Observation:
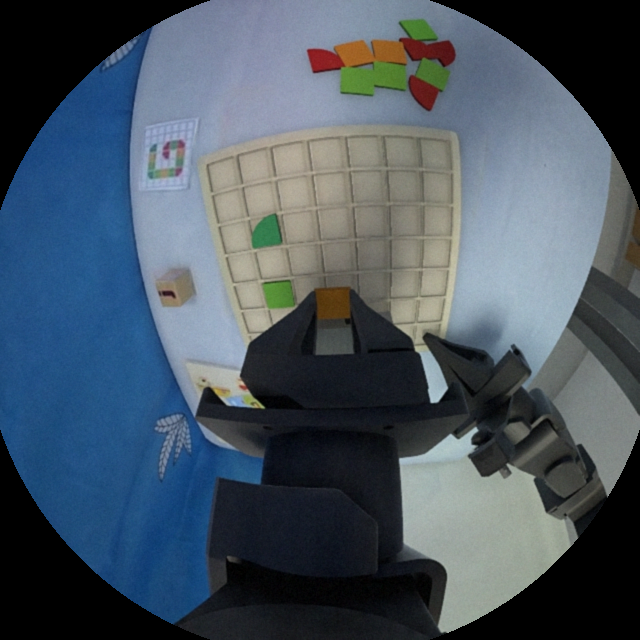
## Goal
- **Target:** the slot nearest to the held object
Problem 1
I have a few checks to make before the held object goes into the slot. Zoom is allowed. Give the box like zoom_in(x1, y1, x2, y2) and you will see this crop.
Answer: zoom_in(260, 230, 400, 370)
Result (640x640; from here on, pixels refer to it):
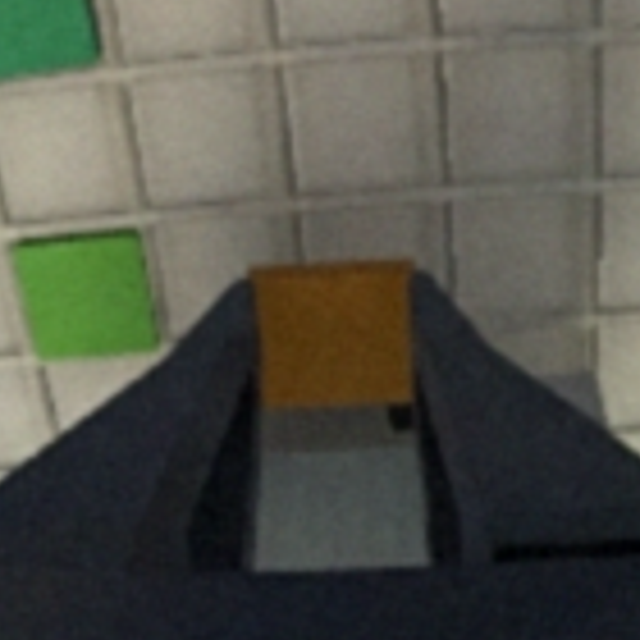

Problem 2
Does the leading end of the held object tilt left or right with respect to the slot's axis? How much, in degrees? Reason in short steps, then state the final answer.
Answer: Leading end at (341,396)
20 mm back along its center line: (332,301)
If it were straight, that would be at (331,302)
The difference has a component of 1.5 px right
At about 6.5 px/mm, that's 1.5 / 6.5 = 0.2 mm
Its rear end leans asin(0.2 / 20) = 1° that way, so its leading end points left
=> 1 degree left

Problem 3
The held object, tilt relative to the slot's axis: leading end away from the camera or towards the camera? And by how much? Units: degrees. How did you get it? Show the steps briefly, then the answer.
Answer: If it were straight, the held object would be seen about 46° from end-on
It's seen about 47° from end-on
Its rear end leans 47 - 46 = 1° away from the camera, so its leading end points towards the camera
=> 1 degree towards
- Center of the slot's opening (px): (468,414)
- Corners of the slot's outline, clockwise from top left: (387,405), (546,397), (551,424), (388,432)
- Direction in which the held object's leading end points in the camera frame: [0.11, 0.72, 0.69]
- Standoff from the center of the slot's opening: 8.2 mm
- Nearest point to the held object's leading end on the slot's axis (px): (469,379)
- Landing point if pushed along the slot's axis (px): (344,430)
